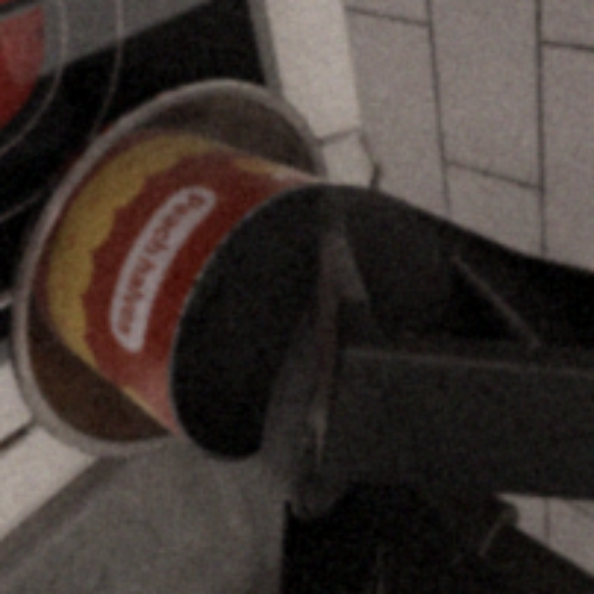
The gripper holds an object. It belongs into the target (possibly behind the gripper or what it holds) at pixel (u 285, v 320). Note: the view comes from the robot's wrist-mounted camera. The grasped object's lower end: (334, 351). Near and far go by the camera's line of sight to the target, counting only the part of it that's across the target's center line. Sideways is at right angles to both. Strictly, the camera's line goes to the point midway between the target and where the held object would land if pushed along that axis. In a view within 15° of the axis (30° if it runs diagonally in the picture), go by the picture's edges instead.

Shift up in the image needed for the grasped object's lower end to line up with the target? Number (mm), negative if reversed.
0.7

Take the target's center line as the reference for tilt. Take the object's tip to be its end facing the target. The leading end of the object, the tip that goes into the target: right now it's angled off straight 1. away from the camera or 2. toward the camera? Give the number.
2

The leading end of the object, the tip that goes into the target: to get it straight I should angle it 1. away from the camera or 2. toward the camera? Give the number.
1

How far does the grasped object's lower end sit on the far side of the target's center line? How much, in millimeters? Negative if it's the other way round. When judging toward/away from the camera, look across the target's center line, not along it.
7.1

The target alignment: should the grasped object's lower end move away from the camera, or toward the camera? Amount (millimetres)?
7.1 mm toward

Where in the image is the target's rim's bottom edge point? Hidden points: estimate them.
(214, 453)

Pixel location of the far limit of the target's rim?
(351, 357)

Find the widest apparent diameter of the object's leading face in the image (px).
290

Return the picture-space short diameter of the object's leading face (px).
82

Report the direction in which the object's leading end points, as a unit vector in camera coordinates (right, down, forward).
[-0.87, -0.30, 0.38]

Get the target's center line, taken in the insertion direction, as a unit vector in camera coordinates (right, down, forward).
[-0.74, -0.24, 0.63]

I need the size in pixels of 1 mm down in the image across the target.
4.6

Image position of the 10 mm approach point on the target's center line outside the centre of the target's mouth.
(318, 338)

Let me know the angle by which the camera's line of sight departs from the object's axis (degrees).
73

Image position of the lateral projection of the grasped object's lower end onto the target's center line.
(320, 339)

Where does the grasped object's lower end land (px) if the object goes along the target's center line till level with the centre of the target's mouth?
(300, 332)
